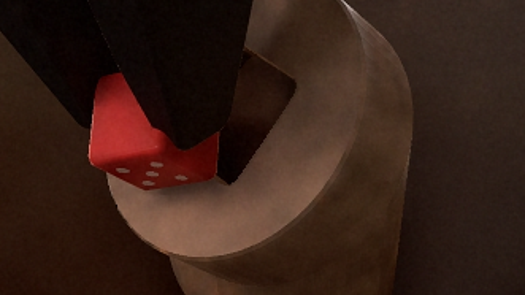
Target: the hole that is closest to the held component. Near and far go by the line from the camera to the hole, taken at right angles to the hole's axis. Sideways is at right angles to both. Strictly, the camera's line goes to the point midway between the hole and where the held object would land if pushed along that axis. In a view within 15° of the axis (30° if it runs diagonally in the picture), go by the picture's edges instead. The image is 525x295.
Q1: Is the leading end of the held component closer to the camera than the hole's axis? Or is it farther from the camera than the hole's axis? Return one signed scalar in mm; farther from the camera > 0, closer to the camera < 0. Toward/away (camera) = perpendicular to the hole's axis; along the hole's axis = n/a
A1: 2.7
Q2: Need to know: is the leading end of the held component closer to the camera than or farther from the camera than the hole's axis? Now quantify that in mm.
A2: farther, 2.7 mm
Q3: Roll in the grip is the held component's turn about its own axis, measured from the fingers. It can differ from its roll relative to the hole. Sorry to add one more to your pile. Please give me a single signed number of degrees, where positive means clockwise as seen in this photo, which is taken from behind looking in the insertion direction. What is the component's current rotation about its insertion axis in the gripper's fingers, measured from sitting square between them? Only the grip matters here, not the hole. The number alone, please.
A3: -19.3
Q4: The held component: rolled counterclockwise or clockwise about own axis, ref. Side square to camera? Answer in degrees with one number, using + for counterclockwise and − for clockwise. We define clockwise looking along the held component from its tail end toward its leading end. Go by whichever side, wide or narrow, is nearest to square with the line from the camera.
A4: 31.9
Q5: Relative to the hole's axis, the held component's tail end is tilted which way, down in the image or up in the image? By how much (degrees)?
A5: down, 0.2°
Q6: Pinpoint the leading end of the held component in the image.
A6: (184,144)
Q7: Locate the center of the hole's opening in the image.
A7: (225,108)
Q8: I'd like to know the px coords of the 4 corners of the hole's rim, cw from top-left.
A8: (221,30), (302,82), (229,191), (153,133)
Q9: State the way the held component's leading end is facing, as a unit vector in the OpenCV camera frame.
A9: [0.52, 0.28, 0.81]
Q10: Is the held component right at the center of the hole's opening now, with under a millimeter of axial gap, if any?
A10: yes
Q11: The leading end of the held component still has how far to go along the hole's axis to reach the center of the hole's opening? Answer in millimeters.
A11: 0.7 mm
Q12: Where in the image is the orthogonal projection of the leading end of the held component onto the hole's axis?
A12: (222,106)
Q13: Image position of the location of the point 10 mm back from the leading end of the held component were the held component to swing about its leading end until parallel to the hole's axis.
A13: (144,121)
